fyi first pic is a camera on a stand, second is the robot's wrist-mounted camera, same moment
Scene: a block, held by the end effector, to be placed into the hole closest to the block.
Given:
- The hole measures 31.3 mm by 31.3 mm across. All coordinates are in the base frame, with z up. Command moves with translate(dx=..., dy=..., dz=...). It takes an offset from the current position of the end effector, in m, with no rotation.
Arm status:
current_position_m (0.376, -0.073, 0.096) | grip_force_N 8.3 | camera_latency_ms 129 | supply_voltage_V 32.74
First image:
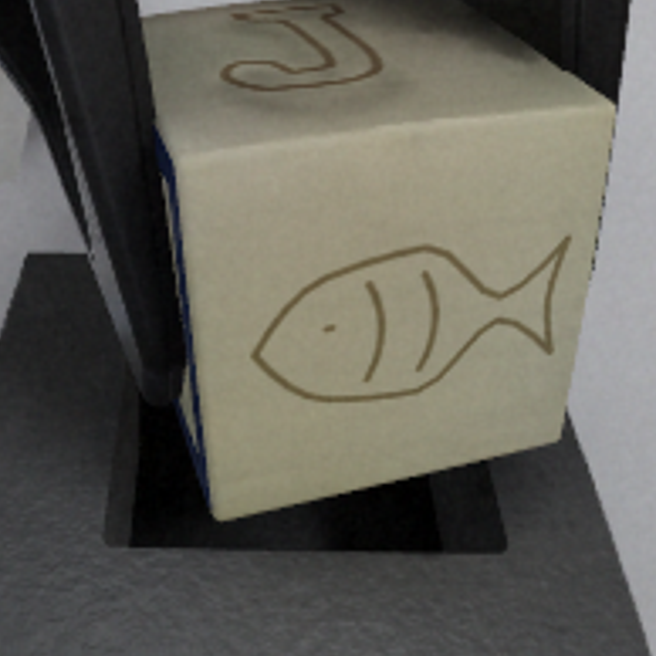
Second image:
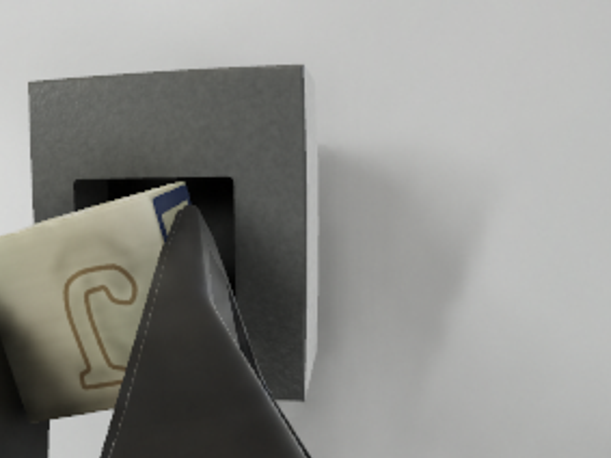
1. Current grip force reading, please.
8.3 N
